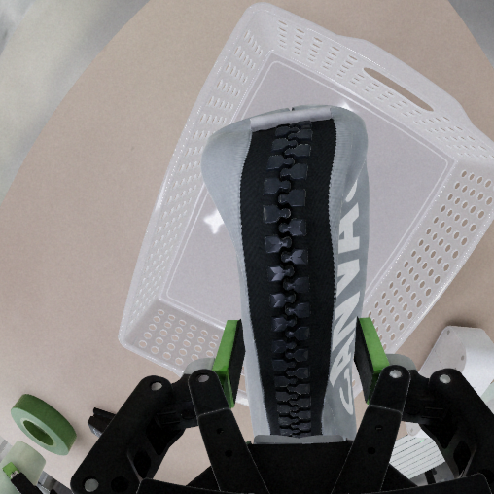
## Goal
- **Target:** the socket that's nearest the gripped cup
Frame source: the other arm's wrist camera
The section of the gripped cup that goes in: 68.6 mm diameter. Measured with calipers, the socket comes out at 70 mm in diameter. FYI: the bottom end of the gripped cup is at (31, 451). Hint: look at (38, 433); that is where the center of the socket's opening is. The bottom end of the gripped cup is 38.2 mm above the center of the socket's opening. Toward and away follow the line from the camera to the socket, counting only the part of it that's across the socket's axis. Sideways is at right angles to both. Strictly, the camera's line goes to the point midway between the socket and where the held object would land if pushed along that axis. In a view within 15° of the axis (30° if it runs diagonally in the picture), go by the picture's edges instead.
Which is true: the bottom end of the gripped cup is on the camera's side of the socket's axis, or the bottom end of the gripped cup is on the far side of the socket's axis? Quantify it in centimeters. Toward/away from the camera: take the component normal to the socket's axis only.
Can't tell exactly from this view: probably between 0.60 cm to the far side and 3.20 cm to the far side. I'd look again from closer, or from another side.
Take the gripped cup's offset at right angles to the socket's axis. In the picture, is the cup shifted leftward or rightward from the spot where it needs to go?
It's shifted rightward.
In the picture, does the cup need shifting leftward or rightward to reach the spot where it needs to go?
It needs shifting leftward.
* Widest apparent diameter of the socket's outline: 38 px
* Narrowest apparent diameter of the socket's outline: 11 px
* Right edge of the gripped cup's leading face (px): (46, 462)
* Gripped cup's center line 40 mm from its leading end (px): (22, 467)
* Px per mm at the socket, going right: 0.5
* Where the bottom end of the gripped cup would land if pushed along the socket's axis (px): (40, 437)
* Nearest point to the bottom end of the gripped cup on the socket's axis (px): (29, 448)
